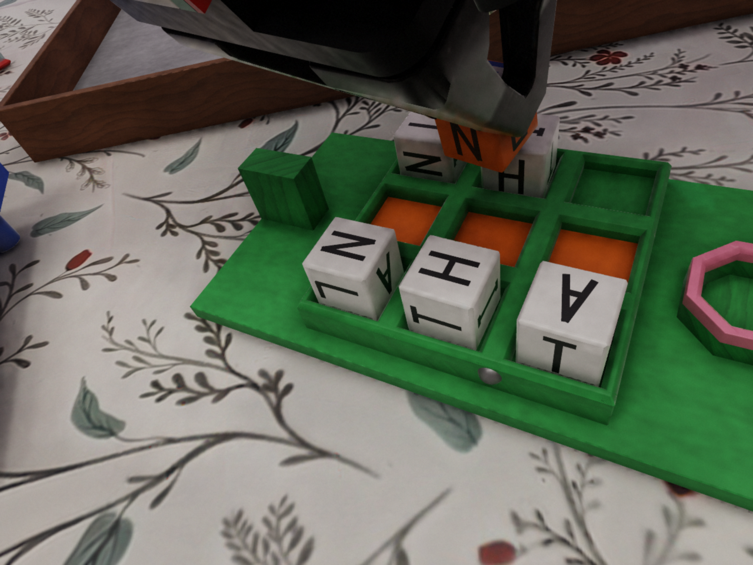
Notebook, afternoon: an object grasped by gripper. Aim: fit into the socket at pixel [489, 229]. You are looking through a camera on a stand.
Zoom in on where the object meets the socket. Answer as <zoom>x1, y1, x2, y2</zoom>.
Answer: <zoom>400, 130, 630, 360</zoom>
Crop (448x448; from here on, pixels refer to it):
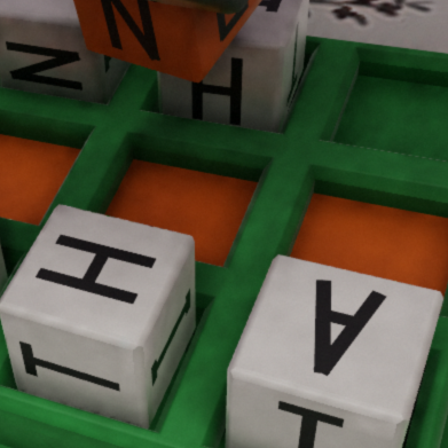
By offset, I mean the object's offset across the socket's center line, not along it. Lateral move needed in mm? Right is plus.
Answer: -1 mm
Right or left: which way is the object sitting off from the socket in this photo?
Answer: right
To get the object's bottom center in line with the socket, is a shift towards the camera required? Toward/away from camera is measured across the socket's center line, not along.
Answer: Yes
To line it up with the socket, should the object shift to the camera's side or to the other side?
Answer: the camera's side
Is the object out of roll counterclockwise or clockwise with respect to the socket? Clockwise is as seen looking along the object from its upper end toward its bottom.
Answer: Clockwise
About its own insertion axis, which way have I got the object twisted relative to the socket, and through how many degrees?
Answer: Clockwise, through 13.3 degrees.
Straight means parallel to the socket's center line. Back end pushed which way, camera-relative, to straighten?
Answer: Away from the camera.
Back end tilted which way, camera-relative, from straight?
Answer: Toward the camera.
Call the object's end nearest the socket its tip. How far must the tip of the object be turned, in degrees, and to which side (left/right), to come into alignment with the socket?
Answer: 6.5 degrees, left
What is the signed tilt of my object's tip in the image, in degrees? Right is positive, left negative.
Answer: 6.5°
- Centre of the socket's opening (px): (174, 194)
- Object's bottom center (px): (176, 22)
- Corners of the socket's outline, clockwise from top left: (128, 132), (271, 157), (226, 266), (75, 232)
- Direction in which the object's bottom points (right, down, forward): [0.30, 0.53, 0.79]
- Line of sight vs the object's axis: 47.4°
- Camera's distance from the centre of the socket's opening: 16.3 cm
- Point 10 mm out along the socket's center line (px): (172, 146)
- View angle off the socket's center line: 45.0°
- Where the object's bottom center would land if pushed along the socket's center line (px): (178, 132)
